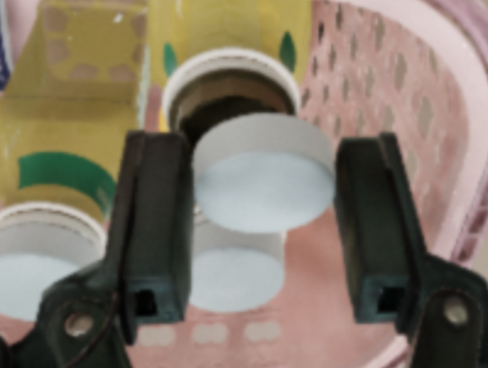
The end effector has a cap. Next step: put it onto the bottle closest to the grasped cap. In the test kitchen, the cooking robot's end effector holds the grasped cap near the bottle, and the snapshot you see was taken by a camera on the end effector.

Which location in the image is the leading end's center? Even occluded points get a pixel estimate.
(263, 159)

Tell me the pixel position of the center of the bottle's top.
(233, 140)

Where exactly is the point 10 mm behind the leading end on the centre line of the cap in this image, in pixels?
(265, 188)

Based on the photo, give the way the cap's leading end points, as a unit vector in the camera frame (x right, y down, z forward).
[-0.08, -0.75, 0.66]

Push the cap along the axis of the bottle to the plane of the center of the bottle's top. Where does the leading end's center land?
(262, 138)

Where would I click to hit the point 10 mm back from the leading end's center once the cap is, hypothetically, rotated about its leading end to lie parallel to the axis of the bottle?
(266, 185)

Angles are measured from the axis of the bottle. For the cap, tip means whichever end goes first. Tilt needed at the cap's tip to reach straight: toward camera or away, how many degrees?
Away, 8.8°

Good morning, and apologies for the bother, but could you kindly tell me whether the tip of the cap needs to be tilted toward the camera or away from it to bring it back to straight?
Away

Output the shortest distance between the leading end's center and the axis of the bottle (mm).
8
